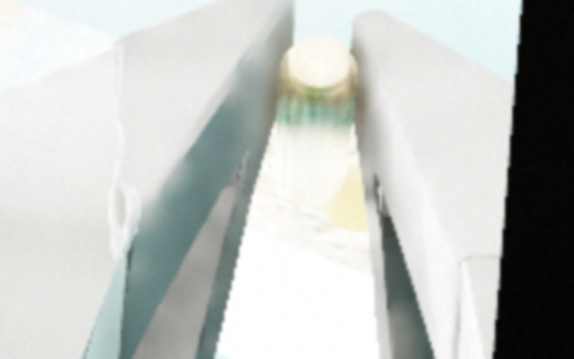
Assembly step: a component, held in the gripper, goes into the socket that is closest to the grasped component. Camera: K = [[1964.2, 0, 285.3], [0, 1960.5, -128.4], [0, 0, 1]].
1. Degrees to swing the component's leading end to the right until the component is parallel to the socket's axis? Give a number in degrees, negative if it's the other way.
12

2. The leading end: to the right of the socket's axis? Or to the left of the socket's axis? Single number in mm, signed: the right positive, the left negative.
-4.4

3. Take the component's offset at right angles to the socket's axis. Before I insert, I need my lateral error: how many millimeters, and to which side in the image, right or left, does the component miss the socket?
4.4 mm, left
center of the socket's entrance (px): (357, 197)
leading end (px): (308, 181)
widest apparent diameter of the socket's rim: 75 px
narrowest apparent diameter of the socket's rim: 67 px
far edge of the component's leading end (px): (299, 152)
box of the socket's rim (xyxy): [320, 164, 394, 232]
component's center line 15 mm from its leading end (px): (315, 110)
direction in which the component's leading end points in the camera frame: [-0.04, 0.60, 0.80]
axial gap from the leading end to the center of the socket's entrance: 3.6 mm
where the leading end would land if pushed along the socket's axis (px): (313, 195)
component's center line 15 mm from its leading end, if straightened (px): (284, 115)
